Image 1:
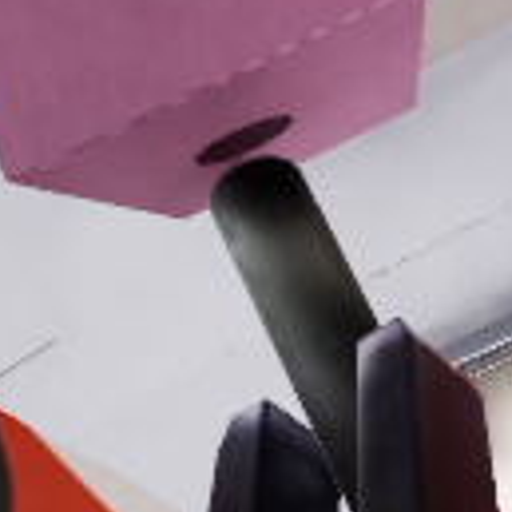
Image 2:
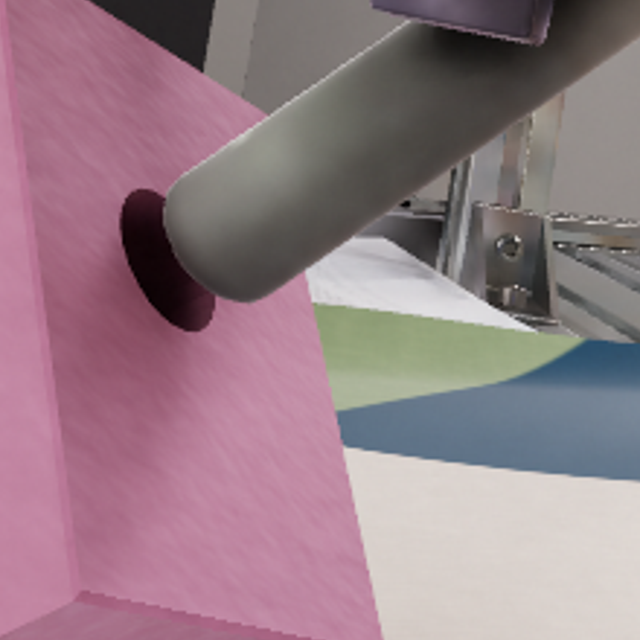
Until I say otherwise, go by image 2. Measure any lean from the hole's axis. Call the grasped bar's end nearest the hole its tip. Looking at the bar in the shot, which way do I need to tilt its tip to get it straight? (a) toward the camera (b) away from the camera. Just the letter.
b
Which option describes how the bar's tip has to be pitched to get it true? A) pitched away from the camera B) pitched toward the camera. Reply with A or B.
A
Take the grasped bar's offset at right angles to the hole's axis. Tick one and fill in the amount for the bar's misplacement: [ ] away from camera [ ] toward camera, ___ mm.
Toward camera, 3.2 mm
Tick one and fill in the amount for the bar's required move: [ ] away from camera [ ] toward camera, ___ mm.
Away from camera, 3.2 mm
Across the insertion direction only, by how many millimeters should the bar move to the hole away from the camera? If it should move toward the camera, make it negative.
+3.2 mm
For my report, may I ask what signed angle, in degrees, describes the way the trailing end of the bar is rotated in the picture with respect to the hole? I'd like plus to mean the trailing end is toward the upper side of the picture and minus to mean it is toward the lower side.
+9°
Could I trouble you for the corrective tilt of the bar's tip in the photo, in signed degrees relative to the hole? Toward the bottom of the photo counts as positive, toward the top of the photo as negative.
-9°
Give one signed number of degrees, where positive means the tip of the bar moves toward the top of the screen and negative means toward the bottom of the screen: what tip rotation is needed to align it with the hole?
9
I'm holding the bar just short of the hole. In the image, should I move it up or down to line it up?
up
